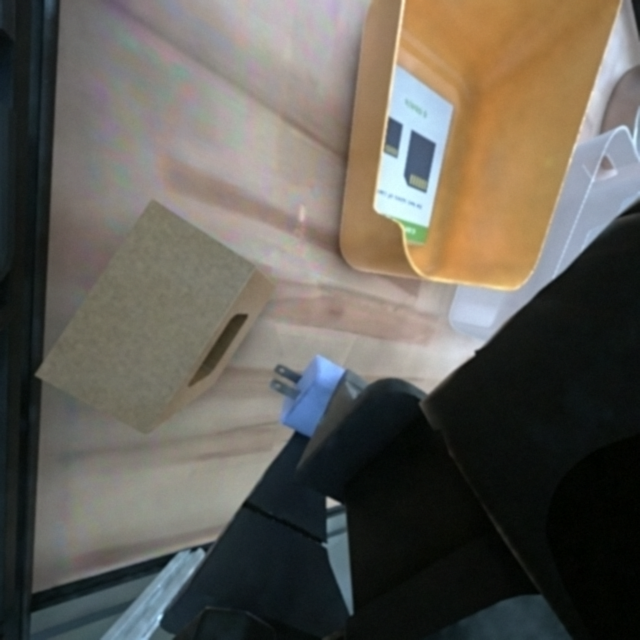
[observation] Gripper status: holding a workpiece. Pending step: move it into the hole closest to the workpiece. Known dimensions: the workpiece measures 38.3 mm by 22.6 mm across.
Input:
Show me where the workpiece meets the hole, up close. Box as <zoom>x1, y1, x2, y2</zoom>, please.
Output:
<zoom>120, 230, 360, 470</zoom>
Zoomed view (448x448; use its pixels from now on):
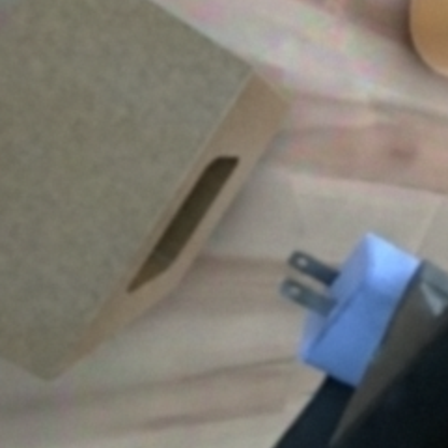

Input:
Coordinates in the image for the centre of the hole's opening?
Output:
[189, 218]

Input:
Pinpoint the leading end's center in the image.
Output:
[286, 268]

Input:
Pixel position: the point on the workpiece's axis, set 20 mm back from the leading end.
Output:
[345, 299]

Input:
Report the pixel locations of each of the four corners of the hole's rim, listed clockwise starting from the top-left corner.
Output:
[212, 155], [243, 156], [171, 267], [119, 300]

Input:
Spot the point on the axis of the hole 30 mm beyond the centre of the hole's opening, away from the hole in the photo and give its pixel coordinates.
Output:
[285, 276]

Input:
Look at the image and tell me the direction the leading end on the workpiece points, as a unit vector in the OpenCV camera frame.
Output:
[-0.82, -0.52, -0.23]

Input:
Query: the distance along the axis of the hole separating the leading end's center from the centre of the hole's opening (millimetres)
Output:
29.3

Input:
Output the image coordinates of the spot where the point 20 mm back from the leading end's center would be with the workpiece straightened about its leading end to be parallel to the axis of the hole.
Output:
[345, 303]

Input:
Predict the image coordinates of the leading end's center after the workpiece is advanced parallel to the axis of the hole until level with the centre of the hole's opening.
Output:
[196, 214]

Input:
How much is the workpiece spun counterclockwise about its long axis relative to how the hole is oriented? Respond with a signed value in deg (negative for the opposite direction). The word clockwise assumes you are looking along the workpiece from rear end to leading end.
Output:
17

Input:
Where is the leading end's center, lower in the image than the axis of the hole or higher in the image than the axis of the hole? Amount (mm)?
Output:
1.9 mm higher

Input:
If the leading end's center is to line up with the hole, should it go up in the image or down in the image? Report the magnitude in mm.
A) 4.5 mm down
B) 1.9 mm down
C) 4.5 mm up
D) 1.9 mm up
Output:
B

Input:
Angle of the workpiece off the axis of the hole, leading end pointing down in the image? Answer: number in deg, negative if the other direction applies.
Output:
3

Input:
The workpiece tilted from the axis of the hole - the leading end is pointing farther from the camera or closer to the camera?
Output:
closer

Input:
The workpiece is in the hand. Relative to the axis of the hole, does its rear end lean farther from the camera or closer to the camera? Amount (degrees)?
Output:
8 deg farther

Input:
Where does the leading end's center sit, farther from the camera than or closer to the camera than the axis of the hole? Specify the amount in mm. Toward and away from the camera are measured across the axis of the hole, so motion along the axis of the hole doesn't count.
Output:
3.3 mm farther

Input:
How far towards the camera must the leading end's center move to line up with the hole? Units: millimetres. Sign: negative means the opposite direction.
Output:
3.3
